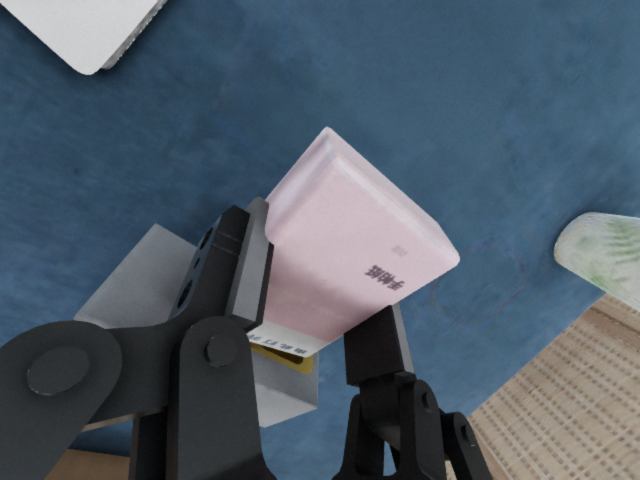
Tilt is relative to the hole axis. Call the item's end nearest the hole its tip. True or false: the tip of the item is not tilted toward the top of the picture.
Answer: True
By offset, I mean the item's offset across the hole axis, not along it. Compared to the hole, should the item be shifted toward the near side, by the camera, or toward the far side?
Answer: Toward the far side, 7.6 mm.
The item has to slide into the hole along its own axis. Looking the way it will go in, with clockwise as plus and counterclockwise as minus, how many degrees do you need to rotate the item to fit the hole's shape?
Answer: +7°
